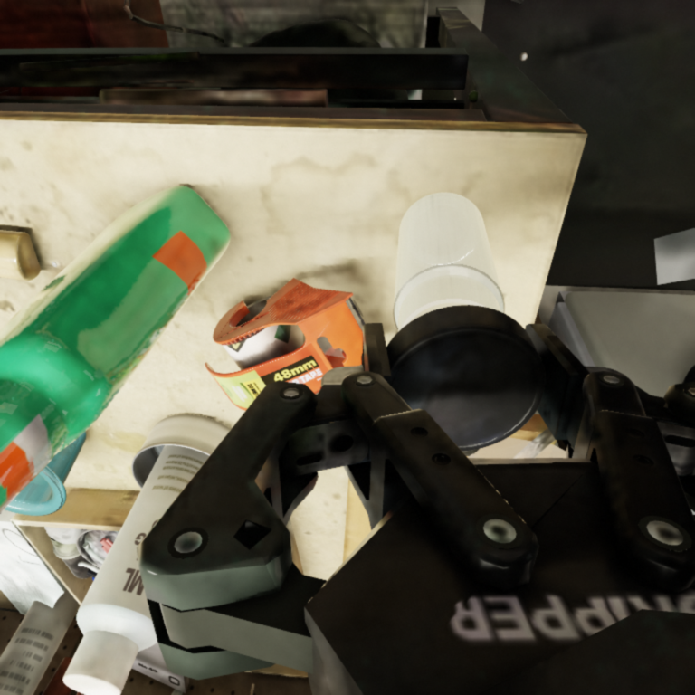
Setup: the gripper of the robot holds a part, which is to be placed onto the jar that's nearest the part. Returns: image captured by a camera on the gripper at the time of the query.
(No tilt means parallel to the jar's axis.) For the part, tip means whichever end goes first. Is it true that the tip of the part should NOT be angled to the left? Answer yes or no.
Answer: yes

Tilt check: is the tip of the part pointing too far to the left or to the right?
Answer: left

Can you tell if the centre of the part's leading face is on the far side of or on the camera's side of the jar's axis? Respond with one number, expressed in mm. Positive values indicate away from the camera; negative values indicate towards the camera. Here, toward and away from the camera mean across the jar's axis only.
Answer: -9.5

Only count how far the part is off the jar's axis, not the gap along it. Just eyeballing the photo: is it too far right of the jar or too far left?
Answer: It's too far right.

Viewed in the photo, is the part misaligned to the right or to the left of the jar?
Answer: Right

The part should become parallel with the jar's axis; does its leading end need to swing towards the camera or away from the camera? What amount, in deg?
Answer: Towards, 2.0 degrees
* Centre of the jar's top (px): (450, 343)
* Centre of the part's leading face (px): (456, 371)
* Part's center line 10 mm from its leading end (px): (461, 391)
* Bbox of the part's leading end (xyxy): [379, 304, 535, 428]
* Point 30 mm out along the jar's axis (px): (455, 397)
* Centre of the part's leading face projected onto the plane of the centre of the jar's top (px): (451, 323)
